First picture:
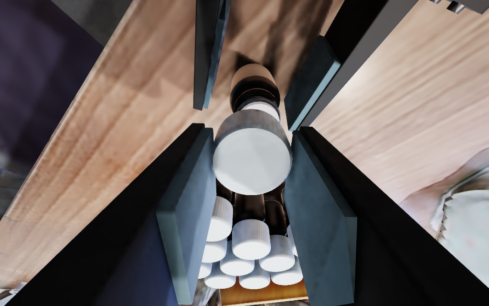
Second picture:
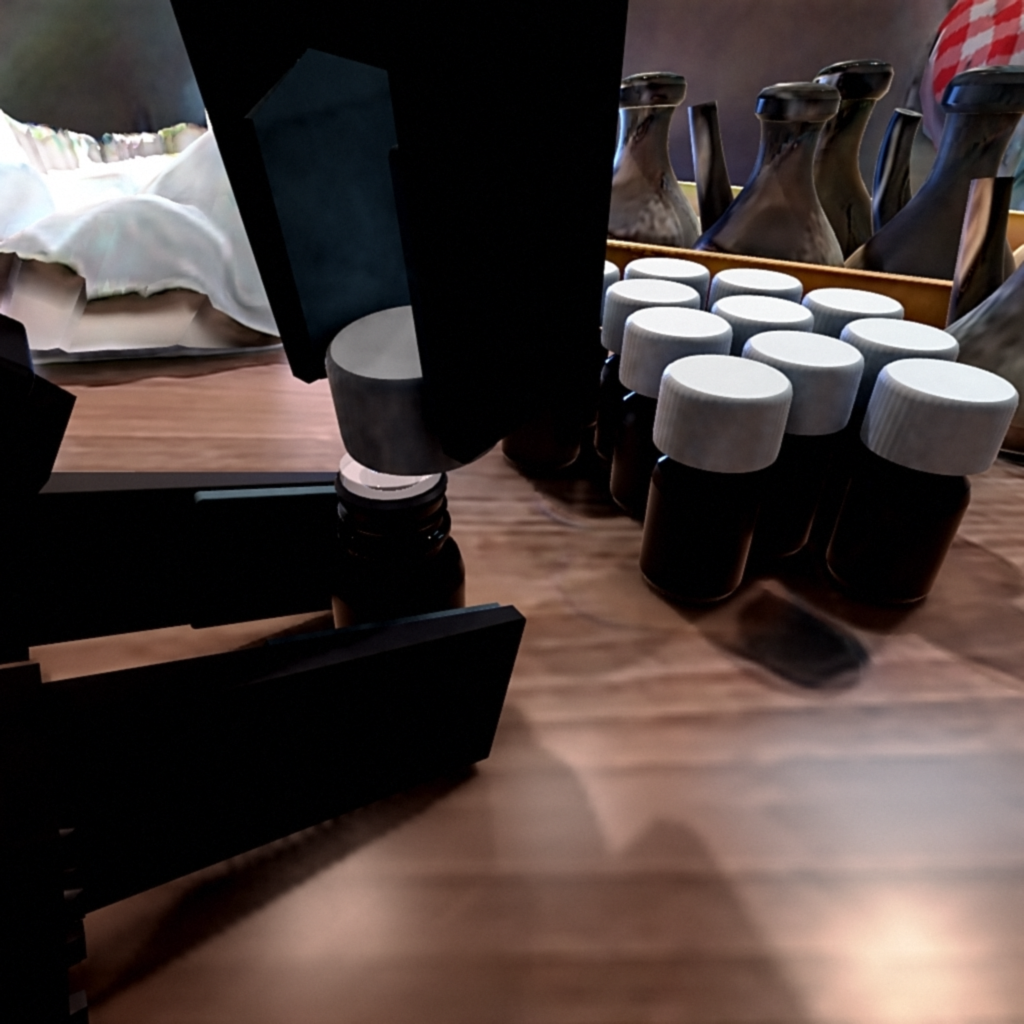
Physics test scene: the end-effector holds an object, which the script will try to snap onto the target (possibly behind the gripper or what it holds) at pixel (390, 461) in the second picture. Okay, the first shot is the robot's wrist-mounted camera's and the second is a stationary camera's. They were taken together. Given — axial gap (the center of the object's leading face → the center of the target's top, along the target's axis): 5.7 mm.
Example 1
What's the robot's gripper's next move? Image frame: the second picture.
Swing the object's back end 5.8° right and 7.0° away from the camera, pivoting on its leading end. Move the object 6.0 mm left. Then slide it straight on.
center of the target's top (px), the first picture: (258, 124)
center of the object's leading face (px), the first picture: (250, 143)
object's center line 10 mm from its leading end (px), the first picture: (251, 155)
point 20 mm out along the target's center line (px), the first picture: (262, 154)
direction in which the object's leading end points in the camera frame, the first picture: [0.01, -0.47, 0.88]
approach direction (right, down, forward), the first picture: [-0.01, -0.60, 0.80]
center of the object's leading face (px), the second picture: (425, 427)
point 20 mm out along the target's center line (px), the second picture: (382, 347)
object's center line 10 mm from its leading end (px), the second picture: (416, 373)
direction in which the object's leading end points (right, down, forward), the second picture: [0.05, 0.76, 0.64]
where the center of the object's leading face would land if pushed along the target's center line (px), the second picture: (426, 457)
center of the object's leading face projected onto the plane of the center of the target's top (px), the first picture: (250, 135)
